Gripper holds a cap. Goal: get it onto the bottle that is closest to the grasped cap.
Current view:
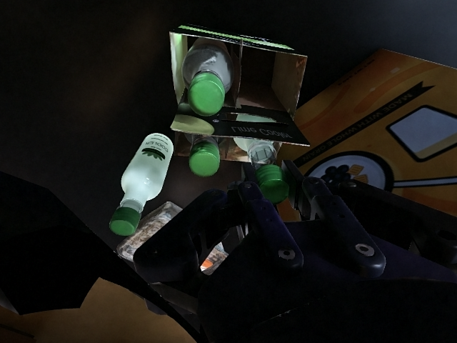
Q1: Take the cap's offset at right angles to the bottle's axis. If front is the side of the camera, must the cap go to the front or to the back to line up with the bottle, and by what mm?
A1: To the back, 3.6 mm.
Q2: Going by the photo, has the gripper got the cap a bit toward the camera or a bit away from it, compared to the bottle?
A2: A bit toward the camera, 3.6 mm.
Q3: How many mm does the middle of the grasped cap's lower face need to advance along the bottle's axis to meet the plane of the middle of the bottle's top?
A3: 18.2 mm
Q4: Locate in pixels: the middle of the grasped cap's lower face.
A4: (267, 177)
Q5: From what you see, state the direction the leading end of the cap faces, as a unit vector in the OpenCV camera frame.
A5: [-0.06, -0.60, 0.80]
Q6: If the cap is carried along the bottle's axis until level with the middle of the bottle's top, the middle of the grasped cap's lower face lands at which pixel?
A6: (263, 164)
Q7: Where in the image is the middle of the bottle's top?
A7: (265, 167)
